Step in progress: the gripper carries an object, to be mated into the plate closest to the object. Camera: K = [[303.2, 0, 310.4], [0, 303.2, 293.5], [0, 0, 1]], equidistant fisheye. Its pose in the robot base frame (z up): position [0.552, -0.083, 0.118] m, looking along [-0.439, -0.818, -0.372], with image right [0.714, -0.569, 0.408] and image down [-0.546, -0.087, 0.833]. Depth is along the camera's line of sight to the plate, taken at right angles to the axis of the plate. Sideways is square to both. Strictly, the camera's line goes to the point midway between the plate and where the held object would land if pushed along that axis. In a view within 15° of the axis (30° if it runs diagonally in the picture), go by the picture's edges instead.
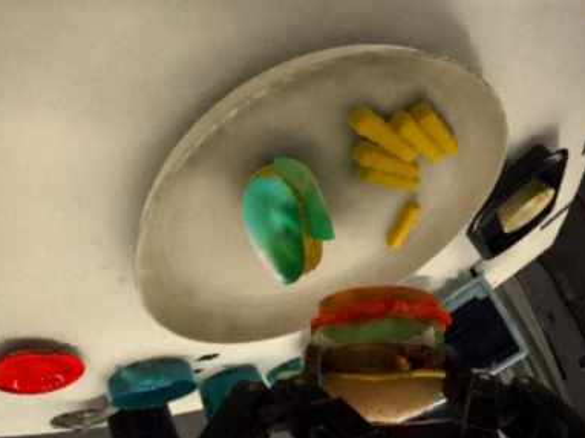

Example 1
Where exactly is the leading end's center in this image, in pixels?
(378, 304)
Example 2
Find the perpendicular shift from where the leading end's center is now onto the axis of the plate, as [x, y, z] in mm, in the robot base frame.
[1.4, -2.6, 0.0]
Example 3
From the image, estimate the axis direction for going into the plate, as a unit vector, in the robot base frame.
[0.00, 0.00, -1.00]
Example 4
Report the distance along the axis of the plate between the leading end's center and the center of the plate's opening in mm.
39.0 mm
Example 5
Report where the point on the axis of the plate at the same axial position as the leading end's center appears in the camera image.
(381, 303)
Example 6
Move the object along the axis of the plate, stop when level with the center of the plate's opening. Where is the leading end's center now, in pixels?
(347, 251)
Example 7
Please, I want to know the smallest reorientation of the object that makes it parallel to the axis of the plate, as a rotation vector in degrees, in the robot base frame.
[11, 24, 0]
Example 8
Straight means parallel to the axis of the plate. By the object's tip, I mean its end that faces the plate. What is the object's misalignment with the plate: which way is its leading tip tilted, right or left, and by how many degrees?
Right, 26.0 degrees
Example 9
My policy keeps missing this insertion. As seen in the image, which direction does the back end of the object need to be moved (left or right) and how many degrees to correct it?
Right, 26.0 degrees
